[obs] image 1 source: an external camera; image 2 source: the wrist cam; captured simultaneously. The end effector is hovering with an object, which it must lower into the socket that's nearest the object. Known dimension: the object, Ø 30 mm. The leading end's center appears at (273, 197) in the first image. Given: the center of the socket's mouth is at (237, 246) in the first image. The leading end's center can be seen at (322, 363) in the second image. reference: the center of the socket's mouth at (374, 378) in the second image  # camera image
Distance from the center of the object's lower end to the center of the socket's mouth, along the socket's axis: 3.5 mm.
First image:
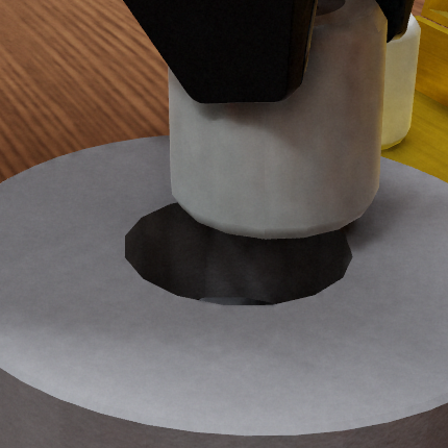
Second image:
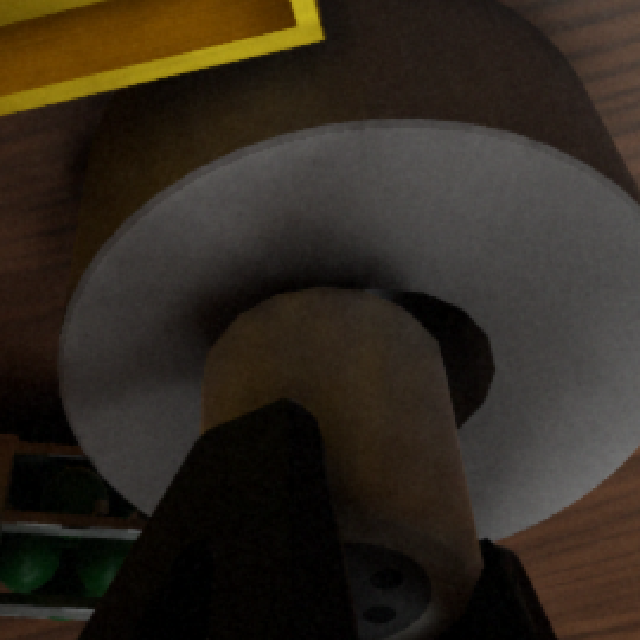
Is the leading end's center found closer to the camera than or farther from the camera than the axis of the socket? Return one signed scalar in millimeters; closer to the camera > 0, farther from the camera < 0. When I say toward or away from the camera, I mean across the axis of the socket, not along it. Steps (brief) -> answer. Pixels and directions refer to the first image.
The first image: leading end at (273, 197), socket at (237, 246)
The second image: leading end at (322, 363), socket at (374, 378)
Let g be the gap along the axis, d the offset away from the first image's camera, and s the offset to the right in the first image
s ≈ 4.8 mm
In the first image it looks 7.4 mm out along the axis: 0.88 g + 0.48 d - 0.01 s = 7.4
In the second image it looks -6.2 mm across the axis (right is positive): -0.91 d + 0.42 s = -6.2
Solving: g = 3.5 mm, d = 9.0 mm
=> -9.0
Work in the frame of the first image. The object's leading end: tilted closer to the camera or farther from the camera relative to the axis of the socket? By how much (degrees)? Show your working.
Leading end at (273, 197)
10 mm back along its center line: (274, 134)
If it were straight, that would be at (276, 135)
The difference has a component of 0.4 px farther from the camera
At about 2.69 px/mm, that's 0.4 / 2.69 = 0.1 mm
Its rear end leans asin(0.1 / 10) = 1° that way, so its leading end points closer to the camera
=> 1° closer
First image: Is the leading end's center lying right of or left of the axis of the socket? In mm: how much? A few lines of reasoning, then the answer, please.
Leading end at (273, 197), socket at (237, 246)
Gap along the axis ≈ 3.5 mm
Pushed straight in, it lands at (272, 218)
Its miss has a component of 33.2 px right
Scale that way ≈ 6.9 px/mm
Offset = 33.2 / 6.9 = 4.8 mm
=> 4.8 mm right
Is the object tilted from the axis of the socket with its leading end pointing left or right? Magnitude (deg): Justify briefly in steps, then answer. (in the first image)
Leading end at (273, 197)
10 mm back along its center line: (274, 134)
If it were straight, that would be at (276, 135)
The difference has a component of 2.7 px left
At about 6.96 px/mm, that's 2.7 / 6.96 = 0.4 mm
Its rear end leans asin(0.4 / 10) = 2° that way, so its leading end points right
=> 2° right
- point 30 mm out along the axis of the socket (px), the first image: (246, 44)
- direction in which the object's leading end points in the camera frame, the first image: [0.02, 0.92, 0.38]
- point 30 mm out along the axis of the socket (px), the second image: (410, 595)
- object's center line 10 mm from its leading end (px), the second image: (327, 430)
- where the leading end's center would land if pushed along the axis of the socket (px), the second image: (319, 342)
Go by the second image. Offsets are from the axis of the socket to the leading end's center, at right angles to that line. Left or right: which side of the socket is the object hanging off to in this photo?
left
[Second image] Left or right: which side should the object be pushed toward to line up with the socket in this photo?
right
